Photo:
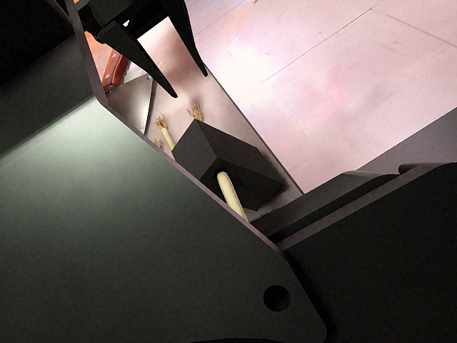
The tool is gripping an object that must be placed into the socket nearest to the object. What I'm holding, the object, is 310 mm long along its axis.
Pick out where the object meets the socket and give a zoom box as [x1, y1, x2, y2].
[180, 110, 280, 210]
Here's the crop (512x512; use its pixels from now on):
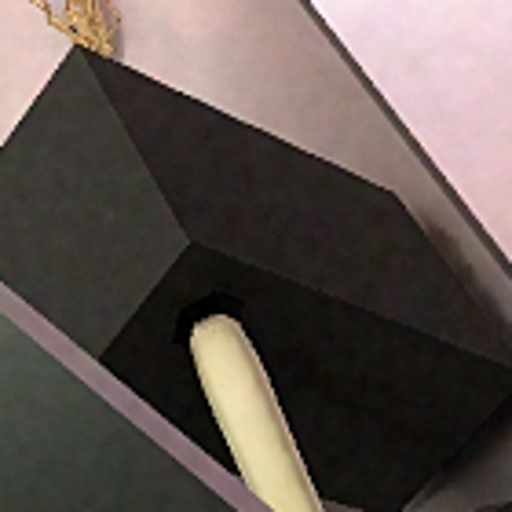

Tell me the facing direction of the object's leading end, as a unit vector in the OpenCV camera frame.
[-0.31, -0.67, 0.68]

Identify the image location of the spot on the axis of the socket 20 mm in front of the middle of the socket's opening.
(273,438)

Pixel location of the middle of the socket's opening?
(208,321)

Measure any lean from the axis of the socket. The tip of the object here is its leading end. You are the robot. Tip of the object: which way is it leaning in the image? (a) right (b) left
a

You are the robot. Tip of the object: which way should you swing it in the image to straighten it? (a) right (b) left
b

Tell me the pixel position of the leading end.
(210,325)

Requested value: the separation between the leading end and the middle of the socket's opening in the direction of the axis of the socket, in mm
2 mm

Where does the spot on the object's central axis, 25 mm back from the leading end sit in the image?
(279,483)

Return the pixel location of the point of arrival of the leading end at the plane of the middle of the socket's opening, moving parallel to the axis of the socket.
(202,311)

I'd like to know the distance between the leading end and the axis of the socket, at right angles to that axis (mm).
2 mm
